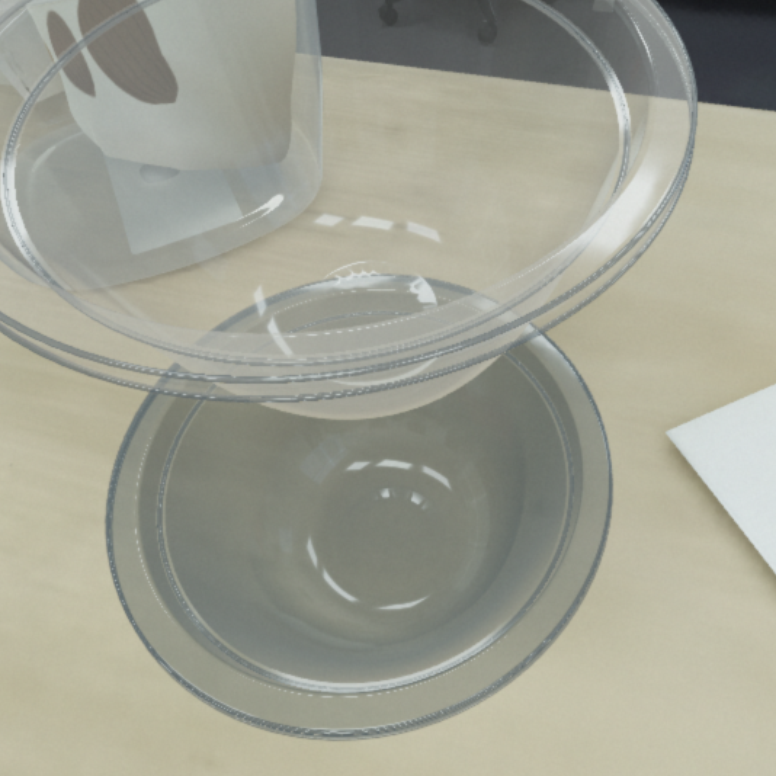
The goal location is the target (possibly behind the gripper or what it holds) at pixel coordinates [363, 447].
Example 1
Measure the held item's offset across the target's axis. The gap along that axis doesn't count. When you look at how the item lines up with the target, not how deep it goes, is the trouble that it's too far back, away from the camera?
Yes
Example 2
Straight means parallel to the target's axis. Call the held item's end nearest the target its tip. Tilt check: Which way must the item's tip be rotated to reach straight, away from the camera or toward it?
The tip must be rotated 5° toward the camera.
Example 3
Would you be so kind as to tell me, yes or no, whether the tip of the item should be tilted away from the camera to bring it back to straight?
No
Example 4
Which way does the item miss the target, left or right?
right
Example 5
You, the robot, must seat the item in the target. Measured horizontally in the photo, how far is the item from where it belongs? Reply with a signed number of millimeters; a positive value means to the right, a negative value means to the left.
+7.5 mm
